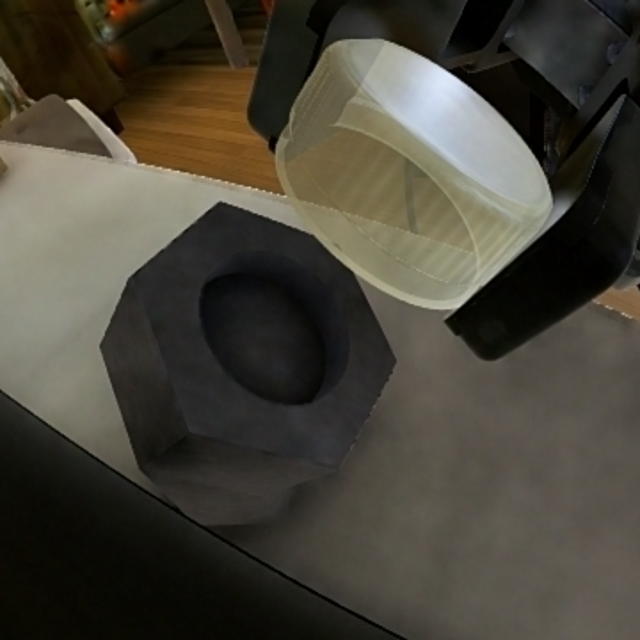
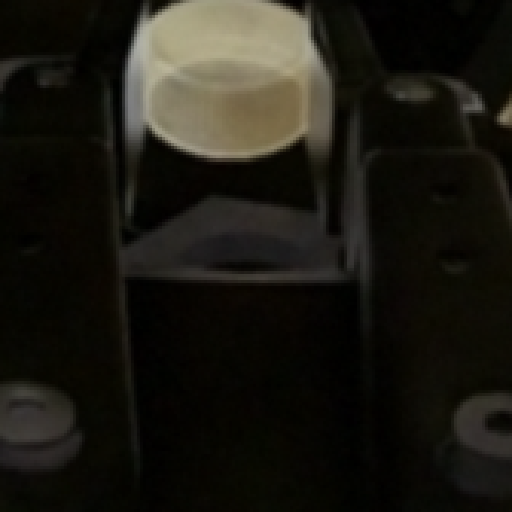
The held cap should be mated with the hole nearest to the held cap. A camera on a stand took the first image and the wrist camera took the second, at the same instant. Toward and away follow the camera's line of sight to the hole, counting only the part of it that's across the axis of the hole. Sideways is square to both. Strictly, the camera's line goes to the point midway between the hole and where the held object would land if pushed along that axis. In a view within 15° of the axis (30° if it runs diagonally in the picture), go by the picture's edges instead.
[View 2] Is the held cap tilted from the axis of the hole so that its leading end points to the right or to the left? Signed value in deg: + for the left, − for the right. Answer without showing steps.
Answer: +5
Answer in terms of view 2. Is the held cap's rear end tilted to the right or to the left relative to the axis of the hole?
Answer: right
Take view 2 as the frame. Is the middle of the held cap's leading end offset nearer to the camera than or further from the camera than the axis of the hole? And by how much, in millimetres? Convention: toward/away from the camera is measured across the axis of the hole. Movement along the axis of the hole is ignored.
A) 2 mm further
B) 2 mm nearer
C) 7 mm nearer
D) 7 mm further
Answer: D
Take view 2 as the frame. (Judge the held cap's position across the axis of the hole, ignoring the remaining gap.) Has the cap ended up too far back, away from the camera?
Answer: Yes
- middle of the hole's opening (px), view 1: [279, 322]
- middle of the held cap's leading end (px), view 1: [387, 203]
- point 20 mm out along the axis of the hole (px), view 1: [346, 256]
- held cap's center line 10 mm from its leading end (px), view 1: [437, 133]
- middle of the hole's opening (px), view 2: [239, 287]
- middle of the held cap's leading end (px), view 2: [228, 104]
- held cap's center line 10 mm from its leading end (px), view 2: [230, 51]
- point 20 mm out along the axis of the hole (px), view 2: [232, 203]
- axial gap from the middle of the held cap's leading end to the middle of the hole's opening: 35 mm
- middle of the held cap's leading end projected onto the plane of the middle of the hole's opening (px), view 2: [240, 260]
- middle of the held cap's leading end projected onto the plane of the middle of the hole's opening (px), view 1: [252, 341]
